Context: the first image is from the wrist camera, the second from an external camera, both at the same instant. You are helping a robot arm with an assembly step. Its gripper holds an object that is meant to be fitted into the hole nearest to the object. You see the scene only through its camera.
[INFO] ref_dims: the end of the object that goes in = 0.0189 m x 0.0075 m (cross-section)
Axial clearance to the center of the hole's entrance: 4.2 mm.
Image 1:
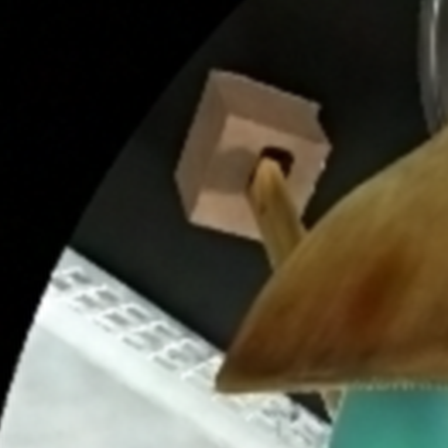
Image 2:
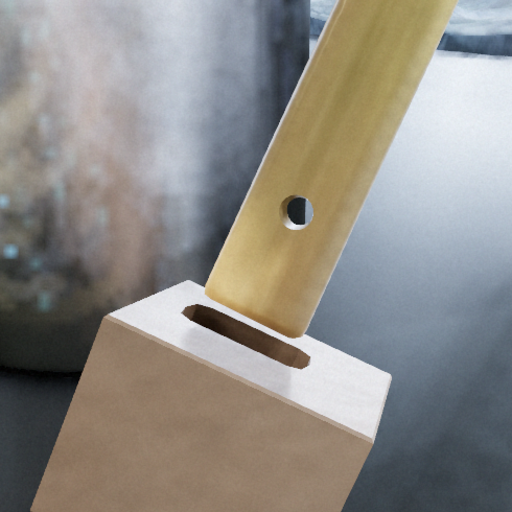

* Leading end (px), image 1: (261, 179)
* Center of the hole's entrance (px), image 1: (269, 176)
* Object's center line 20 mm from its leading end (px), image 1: (272, 209)
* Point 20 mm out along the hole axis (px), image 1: (280, 204)
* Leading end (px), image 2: (251, 318)
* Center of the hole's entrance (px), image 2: (247, 335)
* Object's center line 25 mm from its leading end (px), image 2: (312, 184)
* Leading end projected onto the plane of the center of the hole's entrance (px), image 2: (242, 339)
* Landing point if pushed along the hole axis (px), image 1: (259, 173)
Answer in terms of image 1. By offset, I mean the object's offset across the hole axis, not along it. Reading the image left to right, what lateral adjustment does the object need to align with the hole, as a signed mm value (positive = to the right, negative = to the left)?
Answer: +2.9 mm
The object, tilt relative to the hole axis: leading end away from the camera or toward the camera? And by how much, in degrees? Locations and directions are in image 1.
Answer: Toward, 1.2°
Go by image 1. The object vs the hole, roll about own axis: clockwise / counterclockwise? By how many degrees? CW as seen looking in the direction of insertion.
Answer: Counterclockwise, 0.8°
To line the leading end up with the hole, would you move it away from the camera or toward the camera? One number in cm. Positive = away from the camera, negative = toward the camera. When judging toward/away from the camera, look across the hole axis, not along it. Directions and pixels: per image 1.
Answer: 0.25
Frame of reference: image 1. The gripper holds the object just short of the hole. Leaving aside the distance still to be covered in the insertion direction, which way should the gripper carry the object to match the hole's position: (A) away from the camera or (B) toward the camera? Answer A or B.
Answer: A
